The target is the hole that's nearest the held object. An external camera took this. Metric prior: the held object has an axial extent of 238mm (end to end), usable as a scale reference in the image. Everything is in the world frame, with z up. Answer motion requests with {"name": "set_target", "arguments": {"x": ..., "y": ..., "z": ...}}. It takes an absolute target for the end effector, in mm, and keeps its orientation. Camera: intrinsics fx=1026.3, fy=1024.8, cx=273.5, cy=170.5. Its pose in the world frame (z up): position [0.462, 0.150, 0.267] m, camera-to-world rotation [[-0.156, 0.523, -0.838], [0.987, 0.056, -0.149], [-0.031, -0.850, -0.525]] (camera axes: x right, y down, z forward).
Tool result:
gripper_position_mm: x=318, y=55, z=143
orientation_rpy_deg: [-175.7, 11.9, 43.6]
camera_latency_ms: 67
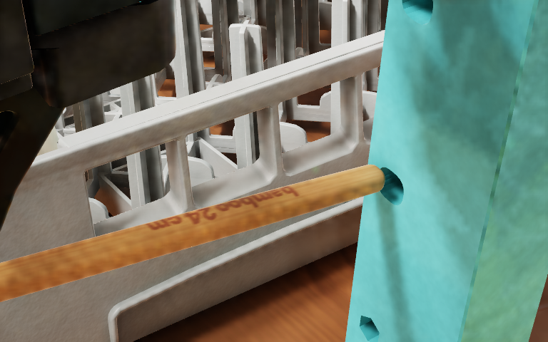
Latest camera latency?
67 ms
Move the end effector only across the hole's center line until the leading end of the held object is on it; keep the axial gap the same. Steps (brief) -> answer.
Now at x=318, y=55, z=143
Move by x=3, y=3, z=-1
x: 318 + 3 = 321
y: 55 + 3 = 58
z: 143 - 1 = 142
So: {"name": "set_target", "arguments": {"x": 321, "y": 58, "z": 142}}
